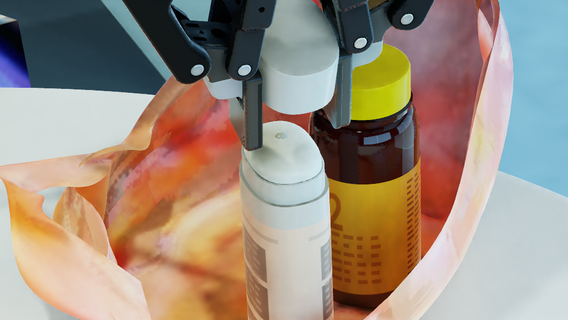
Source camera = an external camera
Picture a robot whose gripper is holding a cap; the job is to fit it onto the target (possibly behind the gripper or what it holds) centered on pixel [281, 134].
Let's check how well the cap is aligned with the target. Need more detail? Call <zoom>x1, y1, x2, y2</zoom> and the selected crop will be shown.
<zoom>210, 0, 400, 190</zoom>
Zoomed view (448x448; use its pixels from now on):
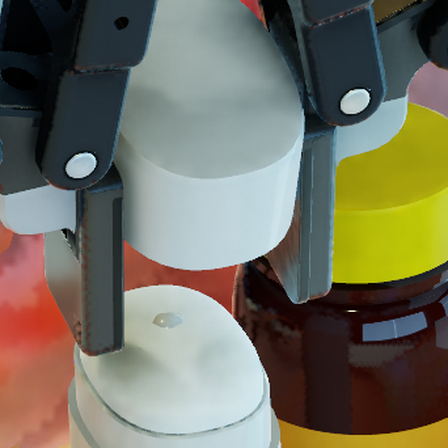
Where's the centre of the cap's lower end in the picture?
(183, 166)
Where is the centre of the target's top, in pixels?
(168, 317)
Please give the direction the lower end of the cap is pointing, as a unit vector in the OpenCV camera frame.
[-0.07, 0.65, 0.76]
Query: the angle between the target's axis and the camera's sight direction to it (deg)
58°
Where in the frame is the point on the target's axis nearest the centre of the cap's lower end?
(161, 158)
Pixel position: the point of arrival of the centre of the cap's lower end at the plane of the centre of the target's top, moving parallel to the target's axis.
(189, 326)
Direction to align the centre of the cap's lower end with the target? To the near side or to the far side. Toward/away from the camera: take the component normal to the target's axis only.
far side
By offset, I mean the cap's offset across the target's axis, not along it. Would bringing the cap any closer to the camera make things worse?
Yes
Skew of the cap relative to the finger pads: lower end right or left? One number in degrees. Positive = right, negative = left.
-2
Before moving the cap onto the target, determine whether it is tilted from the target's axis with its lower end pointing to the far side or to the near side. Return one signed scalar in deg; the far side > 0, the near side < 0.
17
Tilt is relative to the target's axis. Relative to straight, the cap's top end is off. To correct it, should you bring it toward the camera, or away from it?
away
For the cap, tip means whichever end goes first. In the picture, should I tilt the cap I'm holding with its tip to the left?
No
